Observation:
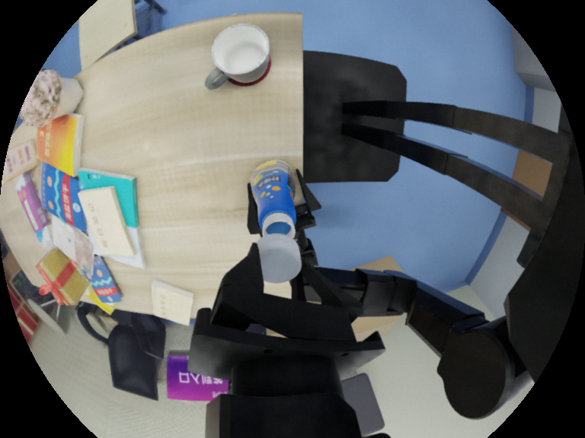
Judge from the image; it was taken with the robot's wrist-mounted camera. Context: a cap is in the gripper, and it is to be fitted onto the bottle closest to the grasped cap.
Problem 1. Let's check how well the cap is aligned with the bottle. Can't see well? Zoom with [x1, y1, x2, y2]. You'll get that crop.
[230, 190, 330, 290]
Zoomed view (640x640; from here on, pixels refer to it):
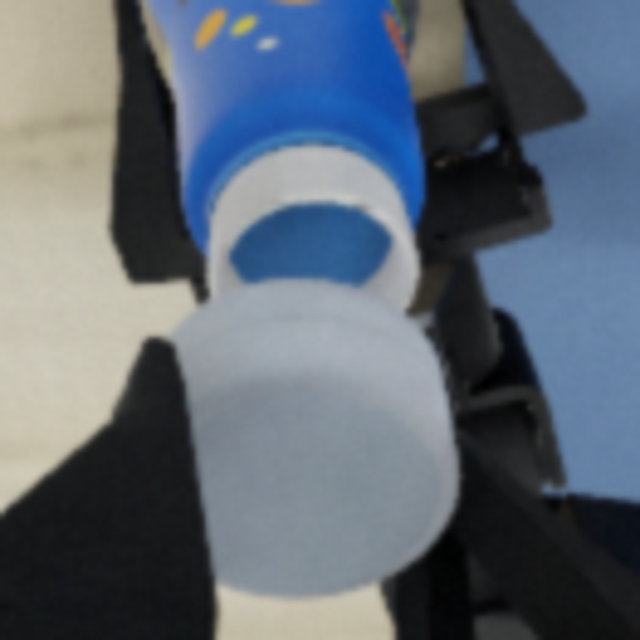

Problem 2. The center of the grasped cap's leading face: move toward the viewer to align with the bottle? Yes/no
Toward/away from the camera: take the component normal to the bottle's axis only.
No

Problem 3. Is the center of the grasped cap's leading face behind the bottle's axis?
No
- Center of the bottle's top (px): (314, 280)
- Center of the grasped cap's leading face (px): (294, 398)
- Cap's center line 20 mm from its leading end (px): (301, 498)
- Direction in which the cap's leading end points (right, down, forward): [-0.11, -0.50, 0.86]
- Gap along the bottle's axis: 39.4 mm
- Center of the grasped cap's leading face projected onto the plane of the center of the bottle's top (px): (280, 247)
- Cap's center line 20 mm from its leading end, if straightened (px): (304, 497)
